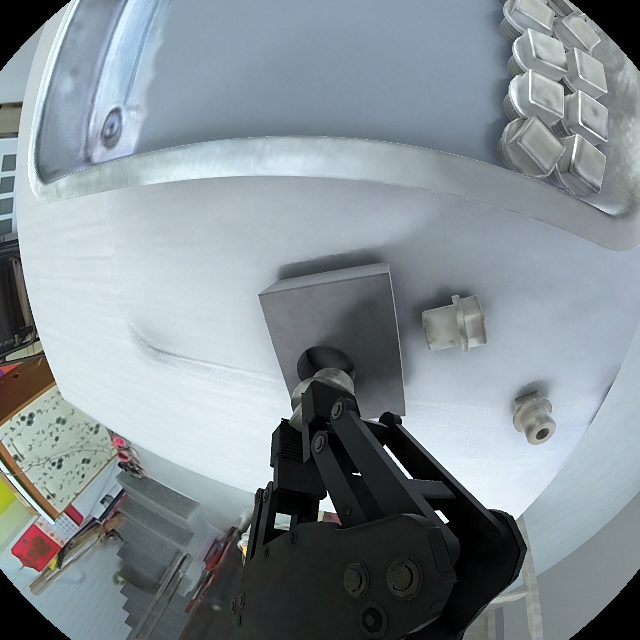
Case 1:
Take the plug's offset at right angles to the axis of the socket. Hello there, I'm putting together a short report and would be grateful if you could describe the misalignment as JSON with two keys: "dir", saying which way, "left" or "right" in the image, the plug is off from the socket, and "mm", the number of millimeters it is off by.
{"dir": "right", "mm": 5.5}

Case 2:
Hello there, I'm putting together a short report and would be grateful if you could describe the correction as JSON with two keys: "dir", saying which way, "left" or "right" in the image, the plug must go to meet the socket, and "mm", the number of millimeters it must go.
{"dir": "left", "mm": 5.5}

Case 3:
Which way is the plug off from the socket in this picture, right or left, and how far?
Right, 5.5 mm

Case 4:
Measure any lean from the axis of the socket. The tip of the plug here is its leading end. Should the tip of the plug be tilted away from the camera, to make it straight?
No

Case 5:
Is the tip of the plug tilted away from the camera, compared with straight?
Yes

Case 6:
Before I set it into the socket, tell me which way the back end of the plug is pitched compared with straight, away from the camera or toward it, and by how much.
Toward the camera by 3.9°
